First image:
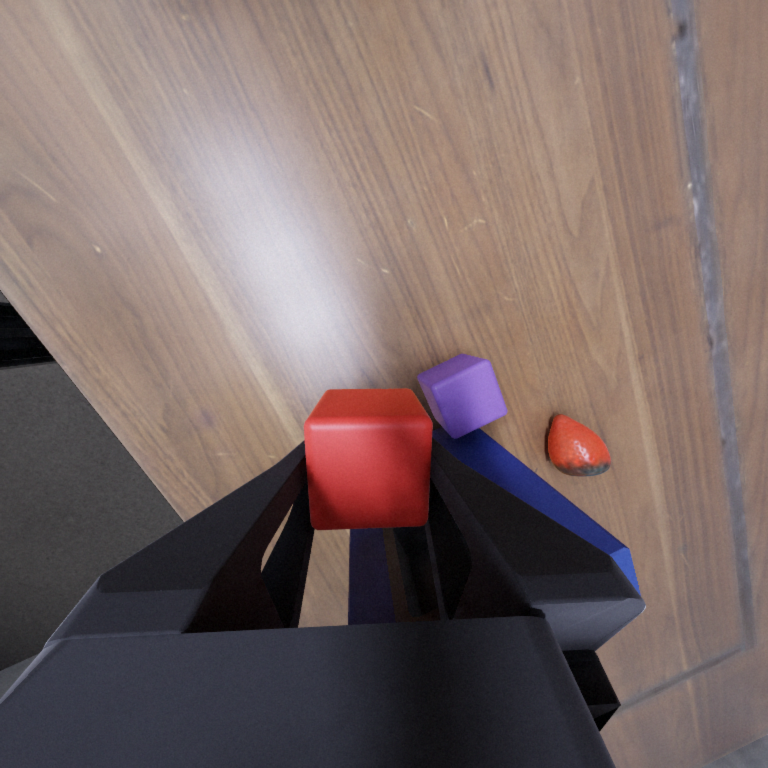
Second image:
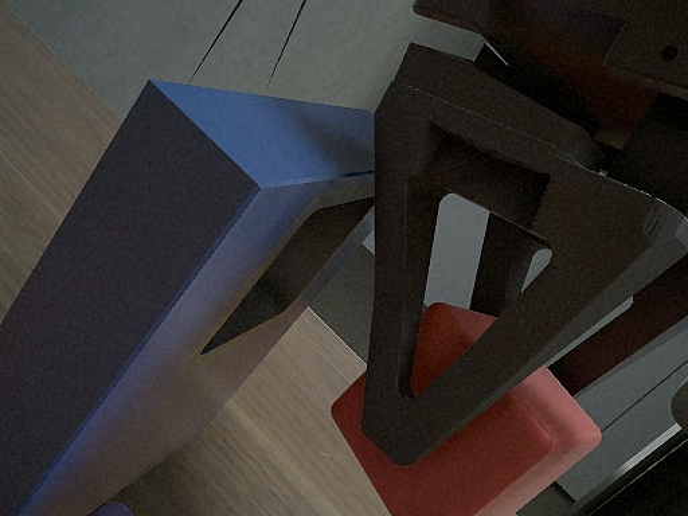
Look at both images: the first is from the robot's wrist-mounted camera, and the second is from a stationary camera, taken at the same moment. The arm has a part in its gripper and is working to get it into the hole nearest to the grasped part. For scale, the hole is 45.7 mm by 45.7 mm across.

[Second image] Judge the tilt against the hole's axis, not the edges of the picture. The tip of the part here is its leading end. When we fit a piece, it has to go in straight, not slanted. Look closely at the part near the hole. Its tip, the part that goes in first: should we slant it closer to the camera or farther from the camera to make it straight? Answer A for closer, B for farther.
A

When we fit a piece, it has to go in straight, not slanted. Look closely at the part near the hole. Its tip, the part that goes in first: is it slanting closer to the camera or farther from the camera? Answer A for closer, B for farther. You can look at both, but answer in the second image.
B

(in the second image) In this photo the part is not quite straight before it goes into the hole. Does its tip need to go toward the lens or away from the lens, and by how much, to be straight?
Toward the lens, 22.9°

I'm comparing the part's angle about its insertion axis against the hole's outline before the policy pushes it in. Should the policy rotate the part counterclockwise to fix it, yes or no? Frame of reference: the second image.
Yes.

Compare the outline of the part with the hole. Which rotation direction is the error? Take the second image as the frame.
Clockwise

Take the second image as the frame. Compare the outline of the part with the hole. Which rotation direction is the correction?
Counterclockwise

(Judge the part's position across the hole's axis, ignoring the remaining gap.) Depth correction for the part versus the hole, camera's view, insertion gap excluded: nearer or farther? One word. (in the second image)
nearer

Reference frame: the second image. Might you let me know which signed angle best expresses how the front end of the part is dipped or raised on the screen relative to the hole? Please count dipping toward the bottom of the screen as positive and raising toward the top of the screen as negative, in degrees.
-9.6°

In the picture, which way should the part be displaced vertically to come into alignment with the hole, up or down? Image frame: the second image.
Down

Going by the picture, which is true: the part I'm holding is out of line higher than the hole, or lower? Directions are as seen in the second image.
higher

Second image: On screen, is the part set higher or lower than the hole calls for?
higher
